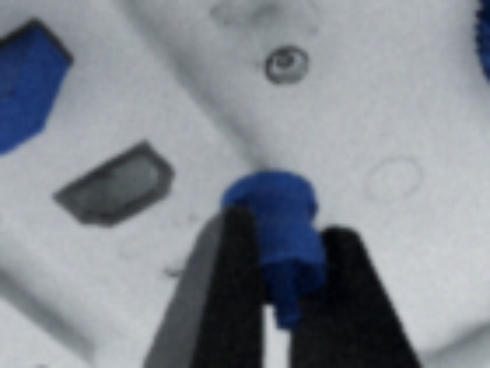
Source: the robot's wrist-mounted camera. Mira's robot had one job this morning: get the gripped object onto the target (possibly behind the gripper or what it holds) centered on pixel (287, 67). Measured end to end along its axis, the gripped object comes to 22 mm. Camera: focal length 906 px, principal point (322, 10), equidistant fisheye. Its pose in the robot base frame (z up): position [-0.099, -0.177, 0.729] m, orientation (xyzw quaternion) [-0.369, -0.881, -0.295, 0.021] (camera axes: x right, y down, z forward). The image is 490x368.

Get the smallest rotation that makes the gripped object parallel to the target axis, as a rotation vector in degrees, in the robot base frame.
[4, -9, 0]
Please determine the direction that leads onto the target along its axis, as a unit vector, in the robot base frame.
[0.00, 0.00, -1.00]
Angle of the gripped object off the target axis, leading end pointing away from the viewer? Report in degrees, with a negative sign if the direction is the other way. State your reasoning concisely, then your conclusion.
If it were straight, the gripped object would be seen about 44° from end-on
It's seen about 52° from end-on
Its back end leans 52 - 44 = 8° away from the viewer, so its leading end points toward the viewer
Final answer: -8
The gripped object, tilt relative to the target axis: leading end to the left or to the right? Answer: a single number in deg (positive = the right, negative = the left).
7
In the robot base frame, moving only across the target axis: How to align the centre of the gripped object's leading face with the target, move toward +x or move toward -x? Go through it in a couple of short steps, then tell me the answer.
Move to the right ≈ 10.5 mm, along [-0.89, 0.47, 0.00]
Move away from the viewer ≈ 2.2 mm, along [0.47, 0.89, 0.00]
x: 10.5 × -0.89 + 2.2 × 0.47 = -8.3 mm
Final answer: -x
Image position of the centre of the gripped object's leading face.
(267, 199)
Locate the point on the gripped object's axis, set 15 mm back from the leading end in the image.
(281, 281)
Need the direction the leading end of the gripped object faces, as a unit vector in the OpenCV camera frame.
[-0.17, -0.64, 0.75]
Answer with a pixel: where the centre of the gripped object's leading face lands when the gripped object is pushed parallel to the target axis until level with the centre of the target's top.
(229, 77)
